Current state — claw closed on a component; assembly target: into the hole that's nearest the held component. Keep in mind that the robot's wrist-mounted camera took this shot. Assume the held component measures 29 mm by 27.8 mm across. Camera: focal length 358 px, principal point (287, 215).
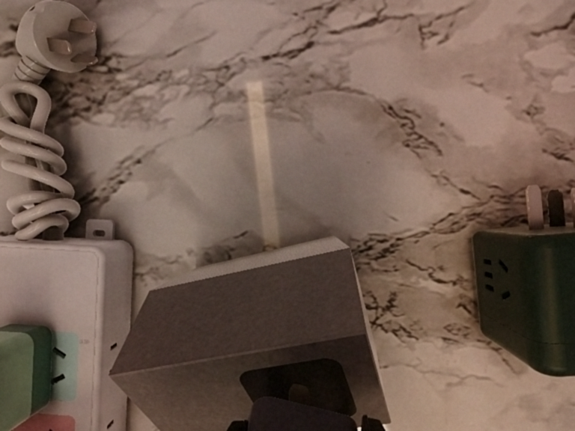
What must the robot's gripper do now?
Tilt the component's rear end 18° farther from the camera, pivoting on its leading end. Roll it 32° counterclockwise, as seen from its rear end. Move the component 2 mm right and 4 mm farther from the camera. Then guide it straight in.
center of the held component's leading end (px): (293, 403)
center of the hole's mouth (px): (300, 395)
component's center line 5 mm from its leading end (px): (293, 416)
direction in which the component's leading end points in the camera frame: [0.02, -0.25, 0.97]
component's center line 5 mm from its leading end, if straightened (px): (293, 419)
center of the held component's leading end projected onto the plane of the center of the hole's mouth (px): (293, 388)
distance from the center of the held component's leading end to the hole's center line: 5 mm
